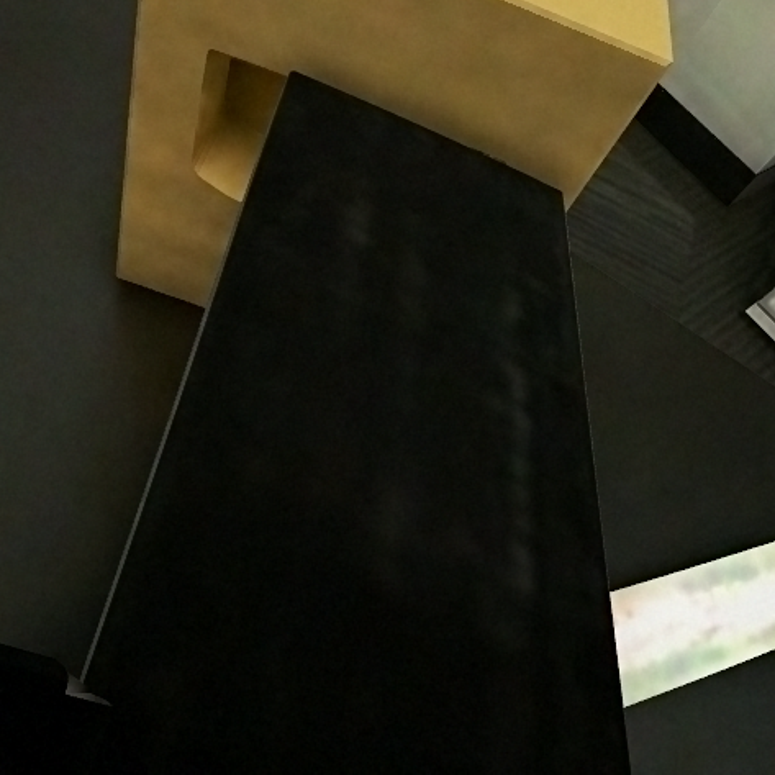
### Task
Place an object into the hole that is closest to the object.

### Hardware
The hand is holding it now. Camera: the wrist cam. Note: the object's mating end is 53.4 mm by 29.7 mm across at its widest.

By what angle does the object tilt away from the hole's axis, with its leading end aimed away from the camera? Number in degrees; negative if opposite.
6

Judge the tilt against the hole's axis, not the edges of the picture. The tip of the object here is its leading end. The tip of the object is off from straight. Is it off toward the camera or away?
away

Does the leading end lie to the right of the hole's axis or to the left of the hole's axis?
right

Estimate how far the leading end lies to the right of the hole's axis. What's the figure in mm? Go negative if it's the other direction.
12.1

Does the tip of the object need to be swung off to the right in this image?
Yes.

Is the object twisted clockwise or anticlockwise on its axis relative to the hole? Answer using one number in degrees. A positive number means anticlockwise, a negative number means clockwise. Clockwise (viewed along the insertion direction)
-5

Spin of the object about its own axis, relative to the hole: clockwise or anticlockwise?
clockwise

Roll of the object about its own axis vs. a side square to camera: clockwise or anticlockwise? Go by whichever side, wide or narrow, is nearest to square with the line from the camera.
clockwise
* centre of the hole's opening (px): [337, 172]
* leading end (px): [398, 192]
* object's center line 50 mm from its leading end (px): [372, 391]
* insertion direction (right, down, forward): [0.19, -0.77, 0.61]
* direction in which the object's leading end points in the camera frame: [0.11, -0.72, 0.69]
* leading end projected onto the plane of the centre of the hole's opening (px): [400, 182]
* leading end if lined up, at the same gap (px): [334, 181]
